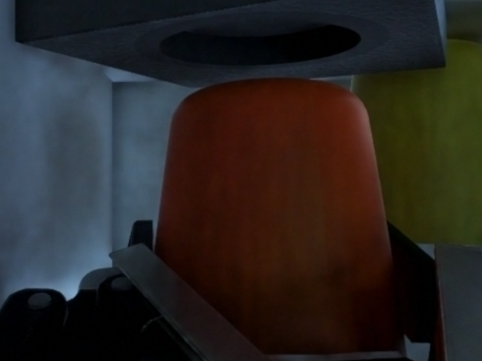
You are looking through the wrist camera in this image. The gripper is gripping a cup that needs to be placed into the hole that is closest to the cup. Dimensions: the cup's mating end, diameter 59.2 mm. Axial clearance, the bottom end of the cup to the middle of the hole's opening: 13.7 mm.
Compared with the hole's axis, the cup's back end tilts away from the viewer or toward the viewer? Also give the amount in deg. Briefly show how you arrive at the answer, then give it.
Leading end at (265, 93)
50 mm back along its center line: (267, 256)
If it were straight, that would be at (265, 254)
The difference has a component of 2.8 px toward the viewer
At about 0.62 px/mm, that's 2.8 / 0.62 = 4.5 mm
Its back end leans asin(4.5 / 50) = 5° that way, so its leading end points away from the viewer
Answer: 5 degrees toward

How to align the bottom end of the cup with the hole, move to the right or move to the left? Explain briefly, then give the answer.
Leading end at (265, 93), hole at (255, 47)
Gap along the axis ≈ 13.7 mm
Pushed straight in, it lands at (265, 49)
Its miss has a component of 9.6 px to the right
Scale that way ≈ 3.31 px/mm
Offset = 9.6 / 3.31 = 2.9 mm
Answer: left

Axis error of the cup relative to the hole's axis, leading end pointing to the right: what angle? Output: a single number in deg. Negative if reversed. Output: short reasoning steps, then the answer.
Leading end at (265, 93)
50 mm back along its center line: (267, 256)
If it were straight, that would be at (265, 254)
The difference has a component of 2.3 px to the right
At about 3.33 px/mm, that's 2.3 / 3.33 = 0.7 mm
Its back end leans asin(0.7 / 50) = 1° that way, so its leading end points to the left
Answer: -1

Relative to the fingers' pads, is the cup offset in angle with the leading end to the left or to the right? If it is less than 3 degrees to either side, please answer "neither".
neither

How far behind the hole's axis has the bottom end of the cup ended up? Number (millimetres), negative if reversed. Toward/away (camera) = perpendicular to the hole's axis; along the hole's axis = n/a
+3.5

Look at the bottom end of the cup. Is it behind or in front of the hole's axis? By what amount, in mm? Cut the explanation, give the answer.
3.5 mm behind
